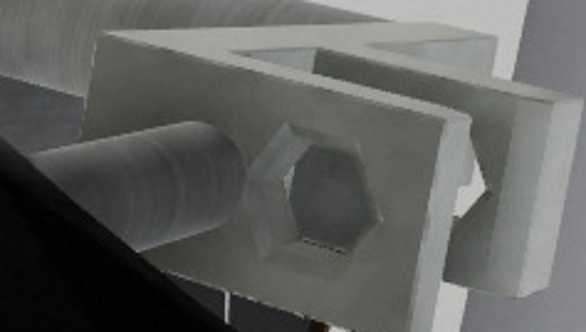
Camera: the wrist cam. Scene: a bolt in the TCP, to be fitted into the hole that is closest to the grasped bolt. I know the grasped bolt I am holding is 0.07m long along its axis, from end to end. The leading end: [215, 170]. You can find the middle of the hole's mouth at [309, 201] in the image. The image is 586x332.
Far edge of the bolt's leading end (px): [177, 178]

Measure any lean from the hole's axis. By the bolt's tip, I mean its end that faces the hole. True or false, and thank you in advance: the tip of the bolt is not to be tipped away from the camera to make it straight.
False

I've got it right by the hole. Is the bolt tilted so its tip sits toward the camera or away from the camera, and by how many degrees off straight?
Tip toward the camera, 2°

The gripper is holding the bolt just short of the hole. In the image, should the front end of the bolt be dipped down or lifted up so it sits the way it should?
down

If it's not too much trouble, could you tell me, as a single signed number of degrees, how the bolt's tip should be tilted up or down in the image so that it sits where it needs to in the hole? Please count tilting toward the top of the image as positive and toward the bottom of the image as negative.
-2°
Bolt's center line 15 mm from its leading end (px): [106, 199]

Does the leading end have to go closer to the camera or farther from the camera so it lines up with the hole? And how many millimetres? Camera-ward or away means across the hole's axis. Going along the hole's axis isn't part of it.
Closer, 2.0 mm

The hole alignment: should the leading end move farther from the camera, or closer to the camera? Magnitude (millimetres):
Closer, 2.0 mm

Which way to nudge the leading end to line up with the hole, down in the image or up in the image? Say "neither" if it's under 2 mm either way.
Down

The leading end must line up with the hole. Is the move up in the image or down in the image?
Down
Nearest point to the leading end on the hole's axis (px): [248, 214]
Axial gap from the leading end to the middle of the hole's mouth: 10.4 mm
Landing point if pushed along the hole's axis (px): [276, 160]
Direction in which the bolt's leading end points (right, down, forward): [0.51, -0.02, 0.86]
